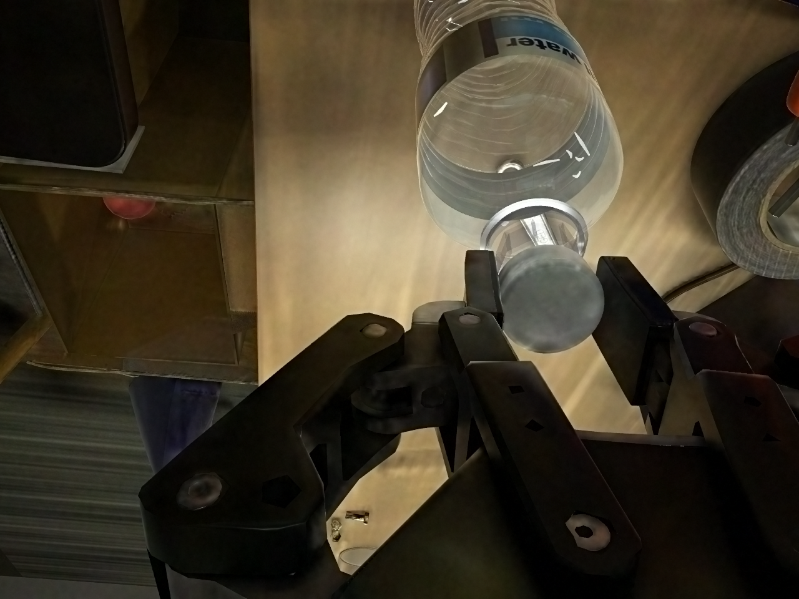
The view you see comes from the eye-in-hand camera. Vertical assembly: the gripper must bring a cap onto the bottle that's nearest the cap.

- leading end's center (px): (543, 291)
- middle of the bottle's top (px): (539, 268)
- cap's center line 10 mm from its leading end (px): (550, 309)
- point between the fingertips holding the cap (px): (541, 285)
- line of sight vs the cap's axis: 28°
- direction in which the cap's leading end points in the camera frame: [0.04, -0.46, 0.89]
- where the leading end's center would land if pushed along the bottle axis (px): (540, 275)
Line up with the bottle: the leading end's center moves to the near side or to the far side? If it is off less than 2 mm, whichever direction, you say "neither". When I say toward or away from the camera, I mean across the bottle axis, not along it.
near side
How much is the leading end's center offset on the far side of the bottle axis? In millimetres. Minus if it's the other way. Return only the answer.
+3
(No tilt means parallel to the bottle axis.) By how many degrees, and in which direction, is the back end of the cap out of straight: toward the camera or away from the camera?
19°, toward the camera
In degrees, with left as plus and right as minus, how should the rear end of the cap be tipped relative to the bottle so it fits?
+4°
